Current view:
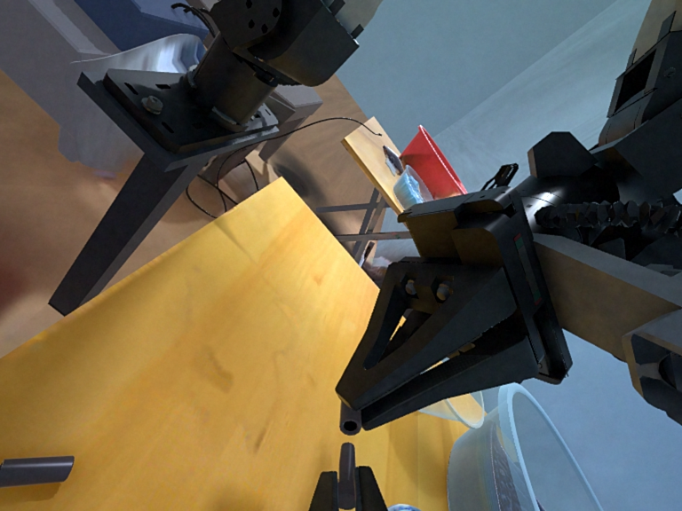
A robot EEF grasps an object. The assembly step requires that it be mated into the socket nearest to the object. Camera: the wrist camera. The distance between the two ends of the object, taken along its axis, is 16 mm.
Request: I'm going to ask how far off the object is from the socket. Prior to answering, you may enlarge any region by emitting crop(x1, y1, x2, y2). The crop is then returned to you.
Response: crop(270, 291, 490, 511)
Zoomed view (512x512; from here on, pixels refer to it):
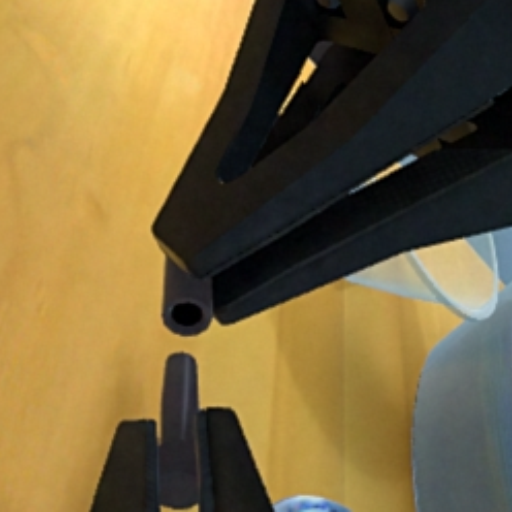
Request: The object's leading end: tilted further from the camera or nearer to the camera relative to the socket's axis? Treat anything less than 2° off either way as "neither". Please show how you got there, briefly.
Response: If it were straight, the object would be seen about 51° from end-on
It's seen about 51° from end-on
Its rear end leans 51 - 51 = 0°
Answer: neither
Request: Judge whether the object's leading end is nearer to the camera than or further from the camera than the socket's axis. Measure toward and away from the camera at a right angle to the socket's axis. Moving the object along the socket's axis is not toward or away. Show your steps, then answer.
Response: Leading end at (181, 364), socket at (186, 317)
Gap along the axis ≈ 16.9 mm
Pushed straight in, it lands at (183, 267)
Its miss has a component of 49.2 px nearer to the camera
Scale that way ≈ 4.76 px/mm
Offset = 49.2 / 4.76 = 10.3 mm
Answer: nearer
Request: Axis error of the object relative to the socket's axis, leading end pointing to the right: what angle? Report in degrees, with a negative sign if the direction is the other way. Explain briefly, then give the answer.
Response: Leading end at (181, 364)
10 mm back along its center line: (178, 438)
If it were straight, that would be at (179, 437)
The difference has a component of 0.2 px to the left
At about 7.99 px/mm, that's 0.2 / 7.99 = 0.0 mm
Its rear end leans asin(0.0 / 10) = 0° that way
Answer: 0
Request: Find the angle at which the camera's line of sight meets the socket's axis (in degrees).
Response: 48
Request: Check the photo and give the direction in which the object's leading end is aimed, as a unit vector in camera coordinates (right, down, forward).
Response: [0.05, -0.31, 0.95]
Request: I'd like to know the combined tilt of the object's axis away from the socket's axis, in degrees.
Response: 0
